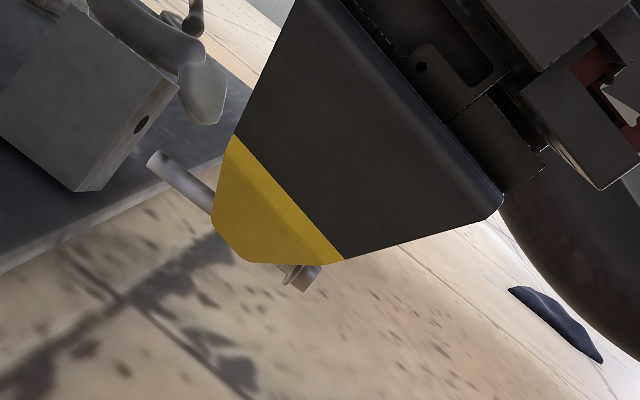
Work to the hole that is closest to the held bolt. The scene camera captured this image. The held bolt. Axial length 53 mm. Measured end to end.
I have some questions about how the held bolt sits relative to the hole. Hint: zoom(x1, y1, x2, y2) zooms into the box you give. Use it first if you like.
zoom(80, 60, 250, 230)
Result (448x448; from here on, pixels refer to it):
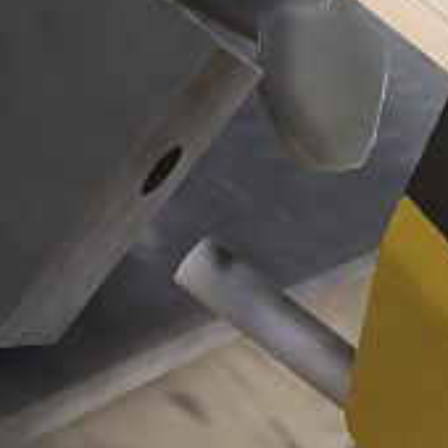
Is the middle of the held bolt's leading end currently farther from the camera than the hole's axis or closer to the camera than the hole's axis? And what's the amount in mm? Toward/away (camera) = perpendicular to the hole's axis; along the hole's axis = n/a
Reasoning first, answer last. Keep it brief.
Leading end at (192, 258), hole at (161, 171)
Gap along the axis ≈ 9.4 mm
Pushed straight in, it lands at (118, 200)
Its miss has a component of 15.2 px closer to the camera
Scale that way ≈ 2.55 px/mm
Offset = 15.2 / 2.55 = 6.0 mm
=> closer, 6.0 mm
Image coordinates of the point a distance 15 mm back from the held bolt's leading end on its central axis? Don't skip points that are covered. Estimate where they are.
(312, 351)
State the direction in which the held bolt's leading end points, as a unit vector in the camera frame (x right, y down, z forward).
[-0.79, -0.61, -0.04]
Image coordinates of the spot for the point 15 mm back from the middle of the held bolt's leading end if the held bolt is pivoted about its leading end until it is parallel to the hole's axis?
(311, 351)
